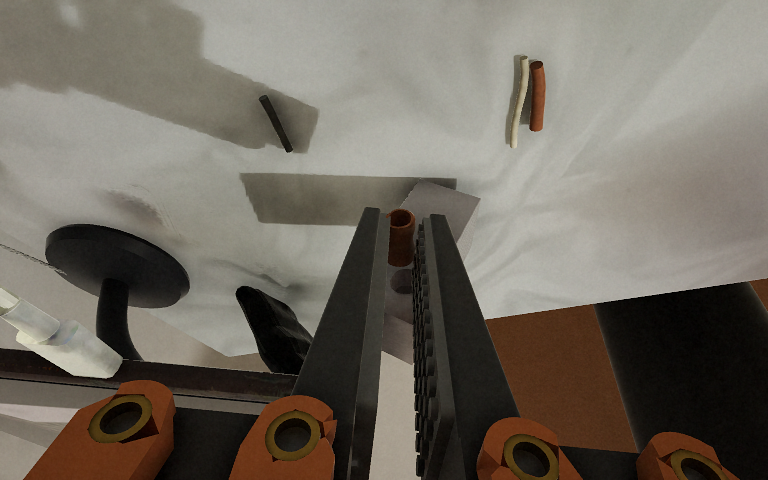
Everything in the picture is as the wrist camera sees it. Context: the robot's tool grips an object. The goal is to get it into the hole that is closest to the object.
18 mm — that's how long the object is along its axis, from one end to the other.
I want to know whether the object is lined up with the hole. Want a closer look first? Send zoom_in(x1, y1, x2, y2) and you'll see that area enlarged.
zoom_in(340, 210, 470, 340)
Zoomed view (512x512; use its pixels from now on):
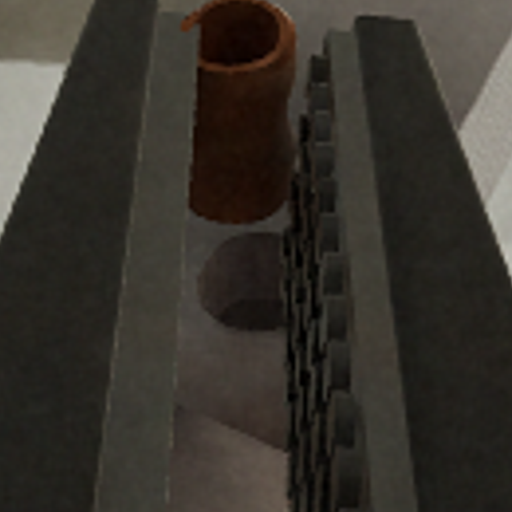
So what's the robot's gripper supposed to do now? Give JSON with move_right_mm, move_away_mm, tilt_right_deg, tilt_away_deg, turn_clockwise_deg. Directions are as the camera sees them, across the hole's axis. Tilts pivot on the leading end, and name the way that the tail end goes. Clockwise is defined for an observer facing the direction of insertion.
{"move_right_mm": 1.6, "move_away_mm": 1.8, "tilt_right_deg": 0, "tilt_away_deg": -1, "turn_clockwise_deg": 0}
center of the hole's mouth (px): (260, 280)
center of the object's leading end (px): (239, 189)
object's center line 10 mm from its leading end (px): (237, 104)
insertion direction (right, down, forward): [0.05, 0.64, 0.77]
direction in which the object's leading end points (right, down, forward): [0.04, 0.65, 0.76]
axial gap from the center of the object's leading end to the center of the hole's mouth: 15.5 mm
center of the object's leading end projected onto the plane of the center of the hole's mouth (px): (241, 299)
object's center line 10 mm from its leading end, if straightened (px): (237, 106)
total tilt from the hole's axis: 1°
